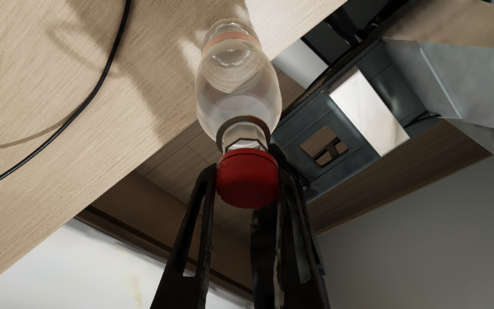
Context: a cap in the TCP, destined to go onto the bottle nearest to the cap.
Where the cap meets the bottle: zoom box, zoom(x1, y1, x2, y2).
zoom(200, 110, 300, 210)
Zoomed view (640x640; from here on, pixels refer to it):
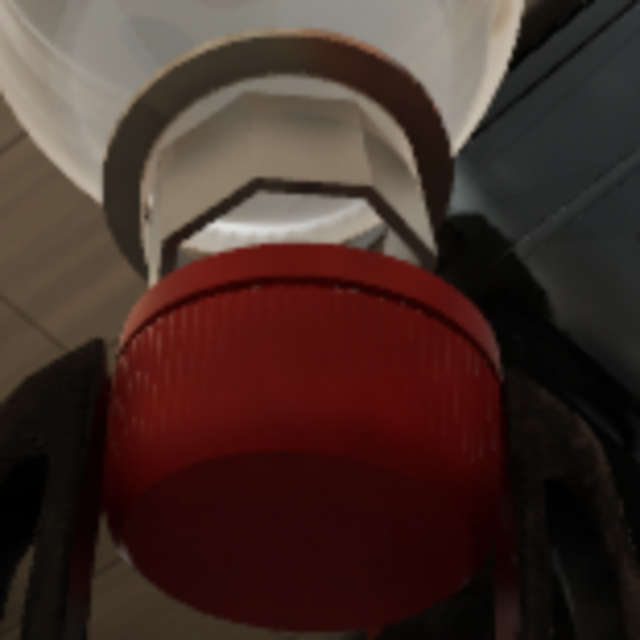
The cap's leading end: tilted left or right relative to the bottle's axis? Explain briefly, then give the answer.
Leading end at (309, 365)
10 mm back along its center line: (302, 469)
If it were straight, that would be at (321, 451)
The difference has a component of 21.2 px left
At about 13.04 px/mm, that's 21.2 / 13.04 = 1.6 mm
Its back end leans asin(1.6 / 10) = 9° that way, so its leading end points right
=> right
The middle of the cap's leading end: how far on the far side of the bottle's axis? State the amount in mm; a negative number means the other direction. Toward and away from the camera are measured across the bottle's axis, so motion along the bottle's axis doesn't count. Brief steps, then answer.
Leading end at (309, 365), bottle at (293, 293)
Gap along the axis ≈ 11.8 mm
Pushed straight on, it lands at (297, 276)
Its miss has a component of 16.7 px toward the camera
Scale that way ≈ 9.04 px/mm
Offset = 16.7 / 9.04 = 1.8 mm
=> -1.8
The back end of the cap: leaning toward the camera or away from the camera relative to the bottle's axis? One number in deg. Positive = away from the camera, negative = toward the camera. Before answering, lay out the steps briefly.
Leading end at (309, 365)
10 mm back along its center line: (302, 469)
If it were straight, that would be at (321, 451)
The difference has a component of 18.5 px away from the camera
At about 9.37 px/mm, that's 18.5 / 9.37 = 2.0 mm
Its back end leans asin(2.0 / 10) = 12° that way, so its leading end points toward the camera
=> 12
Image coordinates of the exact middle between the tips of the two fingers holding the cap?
(305, 398)
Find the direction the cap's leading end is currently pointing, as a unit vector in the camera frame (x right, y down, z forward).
[0.06, -0.77, 0.63]
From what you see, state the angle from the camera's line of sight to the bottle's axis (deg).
39°
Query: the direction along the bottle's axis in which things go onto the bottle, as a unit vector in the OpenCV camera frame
[-0.09, -0.62, 0.78]
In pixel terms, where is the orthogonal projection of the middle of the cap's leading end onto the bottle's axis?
(305, 383)
